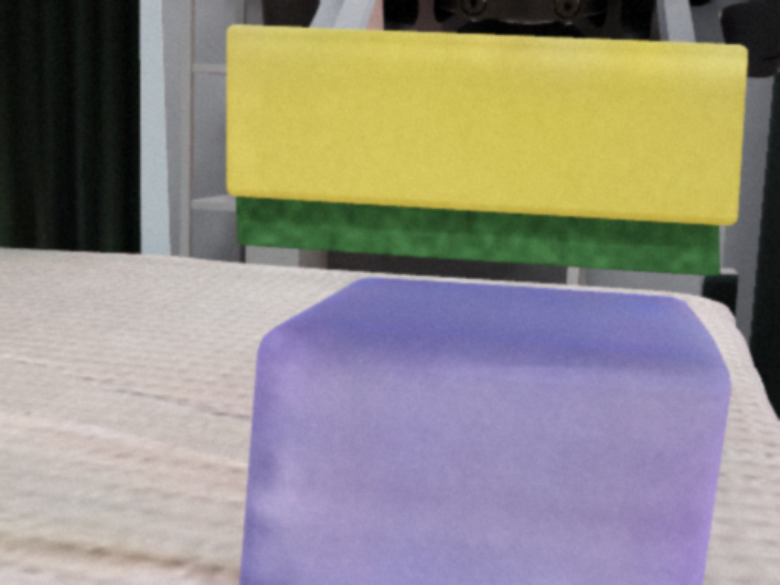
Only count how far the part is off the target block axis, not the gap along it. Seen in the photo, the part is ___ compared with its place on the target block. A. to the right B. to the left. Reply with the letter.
B
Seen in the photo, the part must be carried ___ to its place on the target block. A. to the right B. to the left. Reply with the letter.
A
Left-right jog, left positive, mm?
-3.5 mm
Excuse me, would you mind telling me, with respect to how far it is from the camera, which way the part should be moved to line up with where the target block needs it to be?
Nearer the camera
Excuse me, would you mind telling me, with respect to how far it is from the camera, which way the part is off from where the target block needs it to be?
Too far from the camera
